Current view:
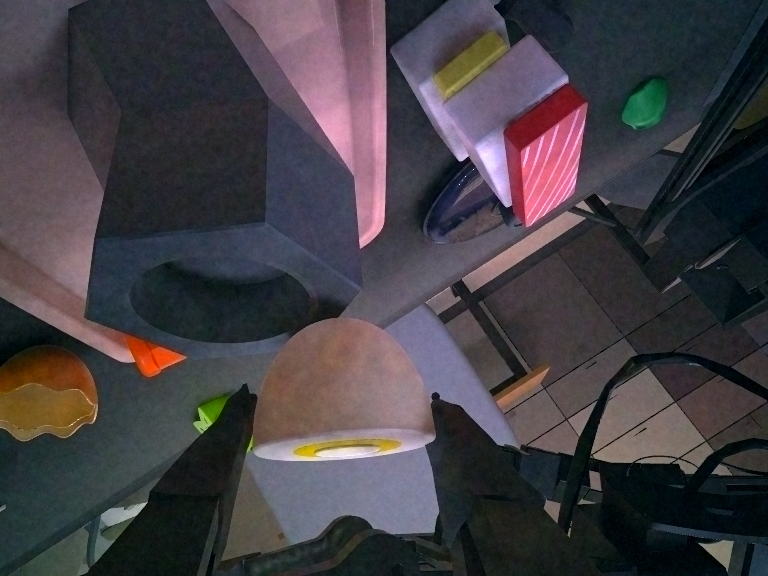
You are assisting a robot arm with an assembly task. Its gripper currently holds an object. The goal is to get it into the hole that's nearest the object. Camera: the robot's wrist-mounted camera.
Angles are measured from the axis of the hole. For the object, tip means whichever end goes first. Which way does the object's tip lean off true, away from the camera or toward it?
Toward
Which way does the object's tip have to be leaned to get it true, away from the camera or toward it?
Away
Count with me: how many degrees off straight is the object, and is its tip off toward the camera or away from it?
8 degrees, toward the camera.
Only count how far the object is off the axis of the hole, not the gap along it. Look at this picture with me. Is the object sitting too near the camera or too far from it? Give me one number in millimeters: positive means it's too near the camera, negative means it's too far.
-2.2 mm
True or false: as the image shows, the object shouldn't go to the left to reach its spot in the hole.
False
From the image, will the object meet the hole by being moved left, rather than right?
Yes
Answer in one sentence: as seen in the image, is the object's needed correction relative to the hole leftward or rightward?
Its needed correction is leftward.
